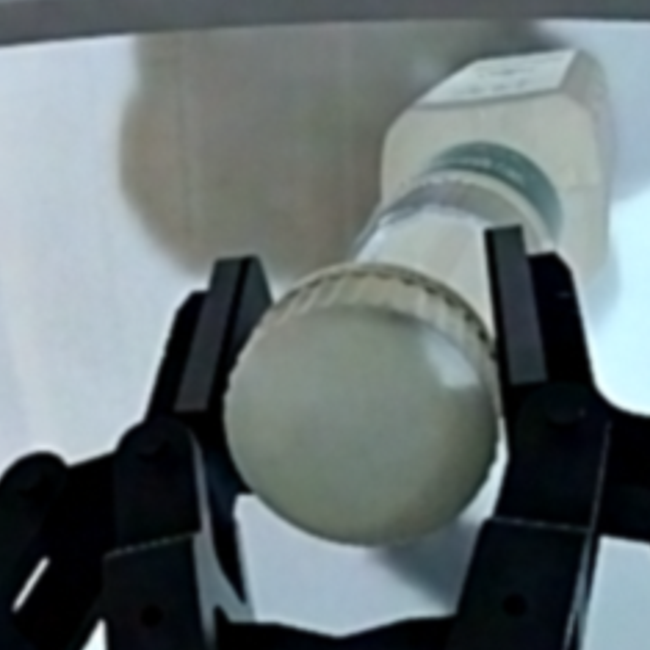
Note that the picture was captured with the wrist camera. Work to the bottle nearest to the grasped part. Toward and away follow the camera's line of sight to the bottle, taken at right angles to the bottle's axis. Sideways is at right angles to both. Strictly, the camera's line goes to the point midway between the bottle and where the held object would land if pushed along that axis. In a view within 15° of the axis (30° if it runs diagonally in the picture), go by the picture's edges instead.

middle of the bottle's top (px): (437, 301)
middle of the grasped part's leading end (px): (374, 383)
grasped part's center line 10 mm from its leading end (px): (366, 409)
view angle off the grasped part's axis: 24°
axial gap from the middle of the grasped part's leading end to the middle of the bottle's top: 32.0 mm
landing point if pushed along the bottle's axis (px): (420, 309)
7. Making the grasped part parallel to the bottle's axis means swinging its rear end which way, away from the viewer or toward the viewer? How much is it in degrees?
8° away
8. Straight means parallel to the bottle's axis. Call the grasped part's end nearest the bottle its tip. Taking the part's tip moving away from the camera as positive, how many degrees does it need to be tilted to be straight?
-8°
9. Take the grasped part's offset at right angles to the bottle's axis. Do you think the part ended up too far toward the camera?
No
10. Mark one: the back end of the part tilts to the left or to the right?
right
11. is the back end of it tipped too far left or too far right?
right
